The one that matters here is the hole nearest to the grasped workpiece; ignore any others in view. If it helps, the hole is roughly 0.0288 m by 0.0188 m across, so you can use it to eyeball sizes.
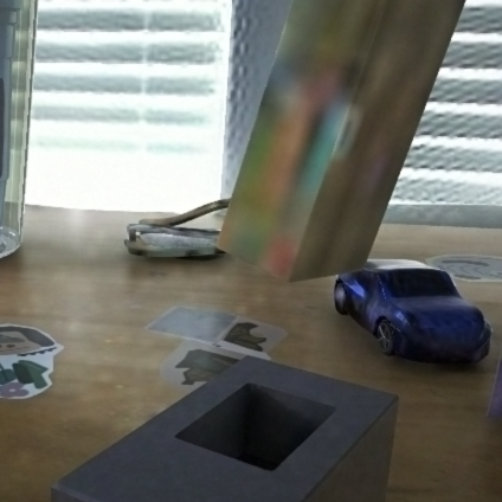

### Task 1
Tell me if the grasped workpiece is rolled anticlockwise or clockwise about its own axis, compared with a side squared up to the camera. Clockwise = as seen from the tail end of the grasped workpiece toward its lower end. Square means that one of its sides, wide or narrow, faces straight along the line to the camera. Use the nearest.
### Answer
Clockwise
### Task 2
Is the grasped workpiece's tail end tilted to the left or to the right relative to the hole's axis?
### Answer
Right
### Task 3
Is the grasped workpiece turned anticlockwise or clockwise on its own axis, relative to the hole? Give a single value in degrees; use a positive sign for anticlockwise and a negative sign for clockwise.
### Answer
-8
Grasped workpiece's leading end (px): [291, 260]
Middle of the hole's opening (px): [259, 421]
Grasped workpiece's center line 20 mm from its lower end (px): [330, 144]
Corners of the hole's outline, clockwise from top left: [172, 437], [248, 382], [338, 408], [272, 472]
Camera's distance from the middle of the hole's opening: 14.6 cm
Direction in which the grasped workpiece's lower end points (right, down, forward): [-0.24, 0.91, 0.33]
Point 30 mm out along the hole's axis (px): [271, 262]
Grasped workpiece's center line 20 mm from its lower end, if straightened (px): [301, 140]
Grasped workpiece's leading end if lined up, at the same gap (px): [271, 258]
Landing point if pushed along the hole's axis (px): [277, 425]
